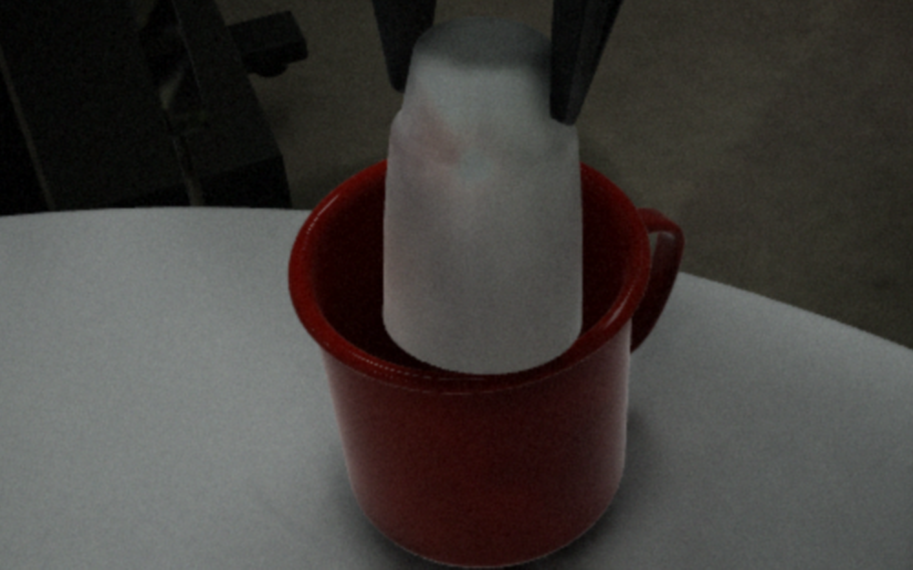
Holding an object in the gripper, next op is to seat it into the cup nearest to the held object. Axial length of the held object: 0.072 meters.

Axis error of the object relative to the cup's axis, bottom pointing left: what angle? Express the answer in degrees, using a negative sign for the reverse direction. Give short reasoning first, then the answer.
Bottom at [482, 318]
50 mm back along its center line: [490, 120]
If it were straight, that would be at [467, 145]
The difference has a component of 25.4 px right
At about 4.8 px/mm, that's 25.4 / 4.8 = 5.3 mm
Its top leans asin(5.3 / 50) = 6° that way, so its bottom points left
Final answer: 6

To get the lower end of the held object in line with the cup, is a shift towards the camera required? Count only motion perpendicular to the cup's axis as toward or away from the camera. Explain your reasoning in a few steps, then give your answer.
Bottom at [482, 318], cup at [466, 251]
Gap along the axis ≈ 13.3 mm
Pushed straight in, it lands at [485, 358]
Its miss has a component of 108.5 px towards the camera
Scale that way ≈ 2.86 px/mm
Offset = 108.5 / 2.86 = 37.9 mm
Final answer: no

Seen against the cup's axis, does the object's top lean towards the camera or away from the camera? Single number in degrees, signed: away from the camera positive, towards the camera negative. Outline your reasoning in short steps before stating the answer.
If it were straight, the object would be seen about 45° from end-on
It's seen about 56° from end-on
Its top leans 56 - 45 = 11° away from the camera, so its bottom points towards the camera
Final answer: 11
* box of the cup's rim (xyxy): [304, 148, 630, 370]
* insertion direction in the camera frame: [0.08, 0.73, 0.68]
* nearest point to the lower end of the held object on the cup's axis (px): [462, 211]
